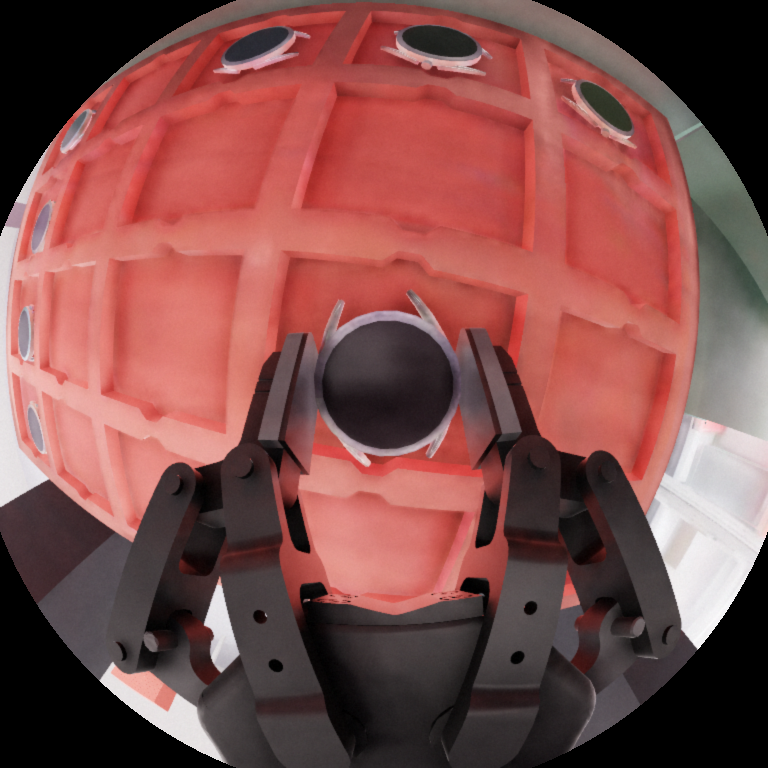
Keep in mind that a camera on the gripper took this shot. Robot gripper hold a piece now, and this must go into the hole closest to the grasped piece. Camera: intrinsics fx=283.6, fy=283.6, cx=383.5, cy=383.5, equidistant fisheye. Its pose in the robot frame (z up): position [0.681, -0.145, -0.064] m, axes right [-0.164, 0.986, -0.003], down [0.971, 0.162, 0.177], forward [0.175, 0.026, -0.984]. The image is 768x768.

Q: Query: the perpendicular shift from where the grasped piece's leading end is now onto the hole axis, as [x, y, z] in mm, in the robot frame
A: [-4.2, 0.4, 0.0]

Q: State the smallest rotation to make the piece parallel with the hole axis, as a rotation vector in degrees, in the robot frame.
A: [1, -1, 0]

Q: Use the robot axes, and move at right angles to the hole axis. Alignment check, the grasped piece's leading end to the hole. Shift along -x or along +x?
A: -x

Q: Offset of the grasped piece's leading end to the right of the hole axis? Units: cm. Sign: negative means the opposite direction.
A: -0.11

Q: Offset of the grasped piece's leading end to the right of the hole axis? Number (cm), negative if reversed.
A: -0.11

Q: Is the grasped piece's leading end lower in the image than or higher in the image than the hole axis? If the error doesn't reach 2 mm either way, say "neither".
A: Lower

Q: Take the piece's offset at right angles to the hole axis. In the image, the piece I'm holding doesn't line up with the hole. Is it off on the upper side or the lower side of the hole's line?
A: lower

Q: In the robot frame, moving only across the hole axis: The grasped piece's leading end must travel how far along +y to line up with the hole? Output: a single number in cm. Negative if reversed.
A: 0.04

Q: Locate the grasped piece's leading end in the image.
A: (387, 381)

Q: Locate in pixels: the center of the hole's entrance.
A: (390, 368)

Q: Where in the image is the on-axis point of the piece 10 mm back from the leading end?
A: (388, 387)

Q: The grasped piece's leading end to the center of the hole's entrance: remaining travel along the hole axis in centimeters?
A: Unclear when looking along the axis: about 0.00 to 0.50 cm. A side view would settle it.

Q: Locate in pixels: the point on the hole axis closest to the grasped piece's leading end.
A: (390, 369)

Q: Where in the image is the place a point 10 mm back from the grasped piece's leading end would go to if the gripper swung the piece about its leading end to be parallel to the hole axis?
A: (387, 386)
